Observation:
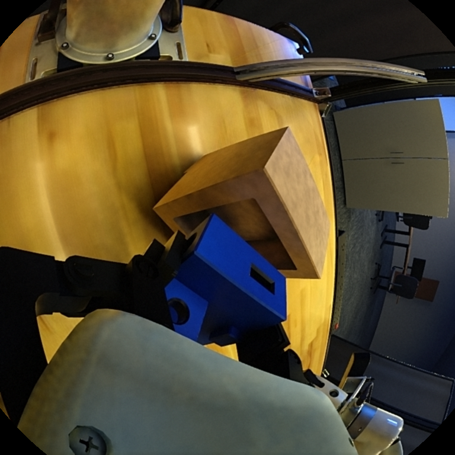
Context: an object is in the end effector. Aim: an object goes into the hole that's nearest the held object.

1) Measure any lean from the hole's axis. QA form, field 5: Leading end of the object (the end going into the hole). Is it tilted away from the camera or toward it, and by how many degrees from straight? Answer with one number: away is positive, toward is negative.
22°
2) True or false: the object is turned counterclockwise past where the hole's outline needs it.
True
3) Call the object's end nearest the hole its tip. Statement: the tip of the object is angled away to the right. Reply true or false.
false
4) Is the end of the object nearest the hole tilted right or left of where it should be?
left
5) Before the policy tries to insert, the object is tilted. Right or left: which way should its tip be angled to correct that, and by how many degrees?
Right, 8 degrees
